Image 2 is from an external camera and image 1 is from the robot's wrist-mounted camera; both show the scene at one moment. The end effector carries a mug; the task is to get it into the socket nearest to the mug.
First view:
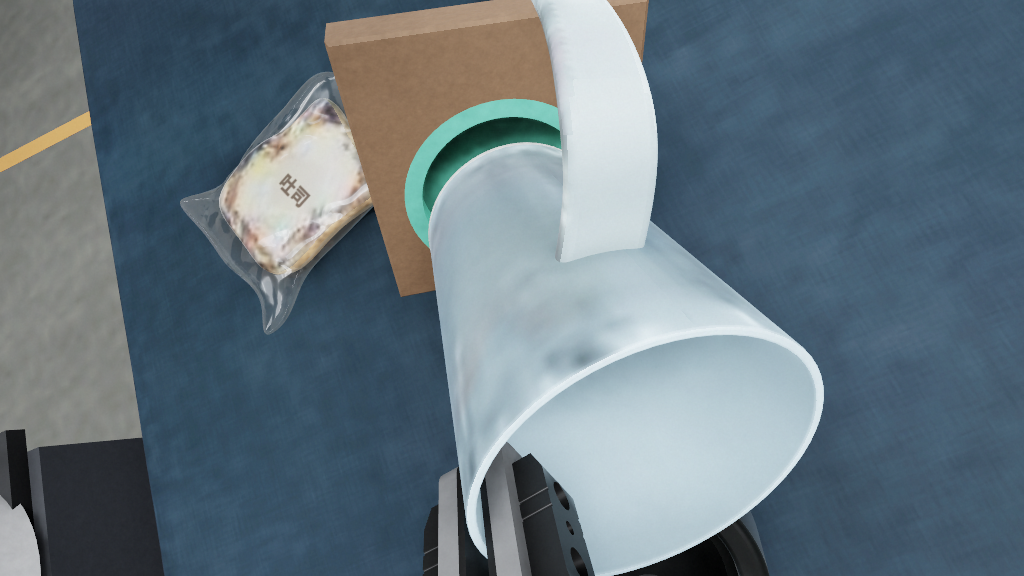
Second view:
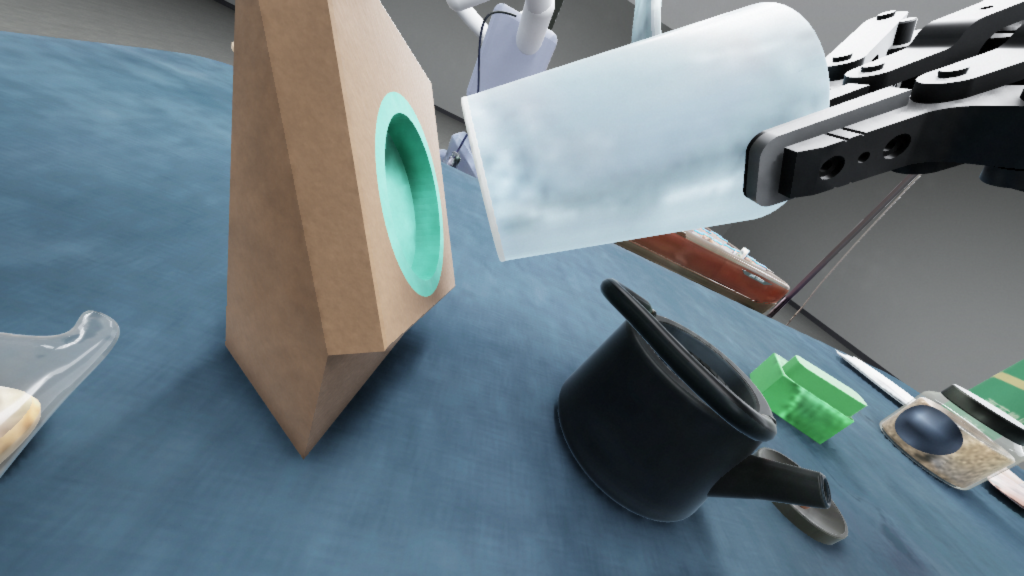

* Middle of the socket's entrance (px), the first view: [505, 194]
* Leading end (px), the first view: [517, 228]
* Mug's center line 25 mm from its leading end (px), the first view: [537, 265]
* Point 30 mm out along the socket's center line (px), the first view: [522, 242]
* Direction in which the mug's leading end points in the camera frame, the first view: [-0.25, -0.56, 0.79]
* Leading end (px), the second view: [481, 185]
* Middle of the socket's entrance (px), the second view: [418, 201]
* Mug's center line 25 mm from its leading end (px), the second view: [542, 171]
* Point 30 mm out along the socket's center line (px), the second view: [491, 195]
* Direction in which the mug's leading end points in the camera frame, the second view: [-0.97, 0.23, 0.00]
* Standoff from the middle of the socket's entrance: 26 mm
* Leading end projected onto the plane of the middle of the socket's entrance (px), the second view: [417, 191]
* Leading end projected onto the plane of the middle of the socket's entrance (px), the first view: [502, 186]
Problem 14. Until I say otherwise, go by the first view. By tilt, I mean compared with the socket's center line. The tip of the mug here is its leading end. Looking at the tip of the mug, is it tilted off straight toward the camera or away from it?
Away
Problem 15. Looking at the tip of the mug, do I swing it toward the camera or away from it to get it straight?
Toward
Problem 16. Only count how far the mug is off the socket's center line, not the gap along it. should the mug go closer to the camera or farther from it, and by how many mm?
farther from the camera, 4 mm
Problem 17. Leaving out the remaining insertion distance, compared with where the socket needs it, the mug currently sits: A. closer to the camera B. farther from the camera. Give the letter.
A
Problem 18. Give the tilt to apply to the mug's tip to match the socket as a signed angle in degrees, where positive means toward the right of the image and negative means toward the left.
+5°
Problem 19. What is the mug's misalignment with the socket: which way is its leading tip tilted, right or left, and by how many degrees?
Left, 5 degrees
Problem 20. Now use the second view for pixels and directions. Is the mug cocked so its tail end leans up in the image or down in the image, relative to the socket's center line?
Up
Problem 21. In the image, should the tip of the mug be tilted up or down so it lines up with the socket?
up
